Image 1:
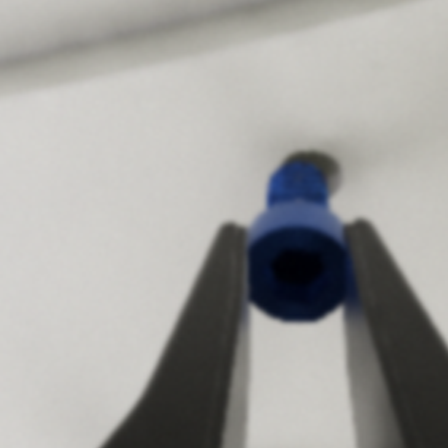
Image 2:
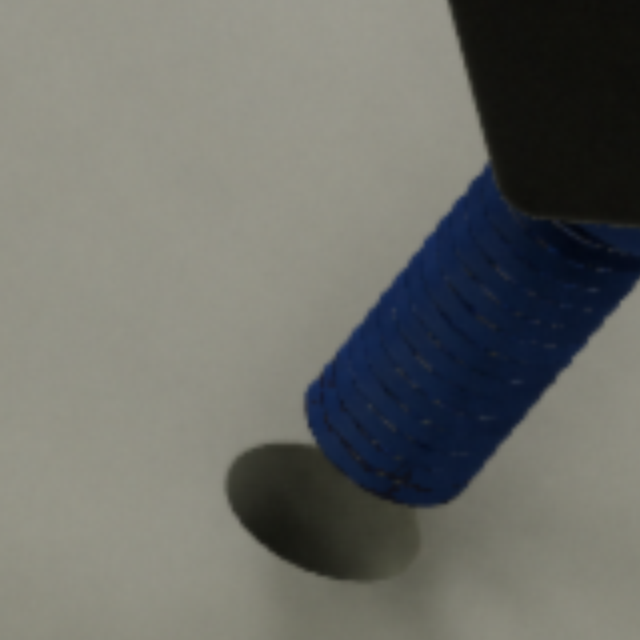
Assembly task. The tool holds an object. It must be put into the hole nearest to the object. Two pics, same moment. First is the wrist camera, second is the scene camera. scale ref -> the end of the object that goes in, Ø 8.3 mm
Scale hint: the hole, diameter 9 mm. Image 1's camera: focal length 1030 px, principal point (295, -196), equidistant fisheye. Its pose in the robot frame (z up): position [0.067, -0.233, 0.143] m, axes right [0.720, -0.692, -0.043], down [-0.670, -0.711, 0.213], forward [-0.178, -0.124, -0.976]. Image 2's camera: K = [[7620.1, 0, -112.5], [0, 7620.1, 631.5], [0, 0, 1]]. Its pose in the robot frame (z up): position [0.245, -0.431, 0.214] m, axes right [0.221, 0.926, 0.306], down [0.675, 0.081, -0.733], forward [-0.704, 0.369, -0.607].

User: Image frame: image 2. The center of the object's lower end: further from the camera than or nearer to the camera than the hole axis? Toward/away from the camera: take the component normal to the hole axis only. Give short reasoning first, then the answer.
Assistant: Image 2: leading end at (385, 439), hole at (324, 509)
Image 1: leading end at (297, 187), hole at (310, 177)
Let g be the gap along the axis, d the offset away from image 2's camera, and s the offset to the right in image 2
s ≈ 1.1 mm
In image 2 it looks 4.0 mm out along the axis: 0.82 g + 0.58 d = 4.0
In image 1 it looks -1.6 mm across the axis (right is positive): -0.97 d - 0.26 s = -1.6
Solving: g = 3.9 mm, d = 1.4 mm
Final answer: Further

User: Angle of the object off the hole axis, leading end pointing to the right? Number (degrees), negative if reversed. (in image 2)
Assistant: -11

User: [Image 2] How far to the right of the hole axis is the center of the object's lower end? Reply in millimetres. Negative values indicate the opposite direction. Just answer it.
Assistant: +1.1

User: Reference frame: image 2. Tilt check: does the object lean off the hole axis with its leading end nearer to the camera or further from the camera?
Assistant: Further
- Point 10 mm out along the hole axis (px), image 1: (307, 217)
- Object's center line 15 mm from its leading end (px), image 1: (296, 230)
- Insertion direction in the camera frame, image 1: [0.04, -0.21, 0.98]
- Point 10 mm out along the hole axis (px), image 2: (403, 339)
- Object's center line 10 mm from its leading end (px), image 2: (501, 297)
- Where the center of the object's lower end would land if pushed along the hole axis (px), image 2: (355, 504)
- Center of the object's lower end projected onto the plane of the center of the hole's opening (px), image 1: (298, 172)

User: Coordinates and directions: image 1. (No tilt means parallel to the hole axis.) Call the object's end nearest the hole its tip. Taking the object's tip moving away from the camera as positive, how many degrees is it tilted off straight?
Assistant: 12°

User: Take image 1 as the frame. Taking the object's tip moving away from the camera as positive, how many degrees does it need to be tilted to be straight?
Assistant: -12°
